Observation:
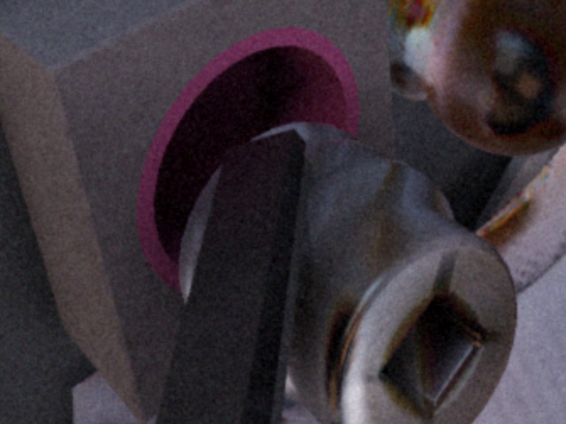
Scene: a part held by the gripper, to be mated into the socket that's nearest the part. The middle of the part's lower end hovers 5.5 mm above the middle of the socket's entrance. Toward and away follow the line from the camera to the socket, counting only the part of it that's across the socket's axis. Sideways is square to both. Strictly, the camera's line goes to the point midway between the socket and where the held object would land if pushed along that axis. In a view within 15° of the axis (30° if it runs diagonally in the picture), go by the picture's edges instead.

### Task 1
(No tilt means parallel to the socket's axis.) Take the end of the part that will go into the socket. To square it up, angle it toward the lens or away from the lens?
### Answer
Toward the lens

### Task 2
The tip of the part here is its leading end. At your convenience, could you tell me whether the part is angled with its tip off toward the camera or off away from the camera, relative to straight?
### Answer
Away

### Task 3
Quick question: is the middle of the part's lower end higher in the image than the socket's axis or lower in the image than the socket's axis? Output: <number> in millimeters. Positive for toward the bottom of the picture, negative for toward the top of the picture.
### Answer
7.6

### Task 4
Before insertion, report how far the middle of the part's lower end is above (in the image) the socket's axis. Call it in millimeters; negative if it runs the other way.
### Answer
-7.6

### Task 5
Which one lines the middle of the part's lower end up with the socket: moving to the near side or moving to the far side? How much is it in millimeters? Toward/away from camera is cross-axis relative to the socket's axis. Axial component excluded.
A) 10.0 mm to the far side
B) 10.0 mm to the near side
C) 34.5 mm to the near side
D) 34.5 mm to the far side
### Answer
B

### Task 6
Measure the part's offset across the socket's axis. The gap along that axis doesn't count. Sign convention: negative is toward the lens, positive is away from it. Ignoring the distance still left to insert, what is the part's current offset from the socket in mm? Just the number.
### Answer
10.0
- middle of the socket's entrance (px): (258, 164)
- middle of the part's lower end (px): (284, 235)
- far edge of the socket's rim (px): (318, 209)
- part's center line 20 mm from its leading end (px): (353, 291)
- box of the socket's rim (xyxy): [154, 45, 346, 279]
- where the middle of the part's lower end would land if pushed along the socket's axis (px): (264, 220)
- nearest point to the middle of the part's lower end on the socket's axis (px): (279, 178)
